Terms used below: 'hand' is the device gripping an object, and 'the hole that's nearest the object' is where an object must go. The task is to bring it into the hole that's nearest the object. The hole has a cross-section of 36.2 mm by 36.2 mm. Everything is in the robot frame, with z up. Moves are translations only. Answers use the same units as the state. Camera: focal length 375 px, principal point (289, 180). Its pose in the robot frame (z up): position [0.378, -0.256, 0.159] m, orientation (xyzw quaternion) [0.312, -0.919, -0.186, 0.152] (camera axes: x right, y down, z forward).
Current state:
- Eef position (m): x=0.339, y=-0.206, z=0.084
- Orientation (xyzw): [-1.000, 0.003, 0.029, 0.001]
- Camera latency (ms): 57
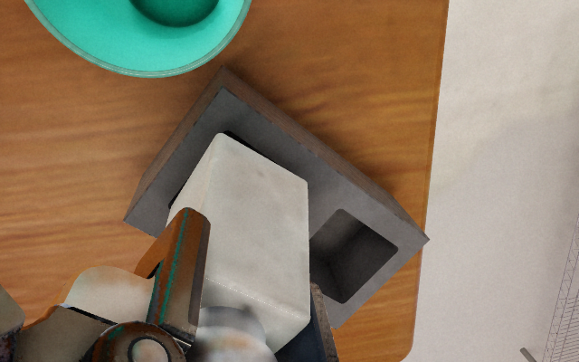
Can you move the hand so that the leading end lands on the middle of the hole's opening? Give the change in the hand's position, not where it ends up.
x=-0.001, y=0.002, z=-0.004
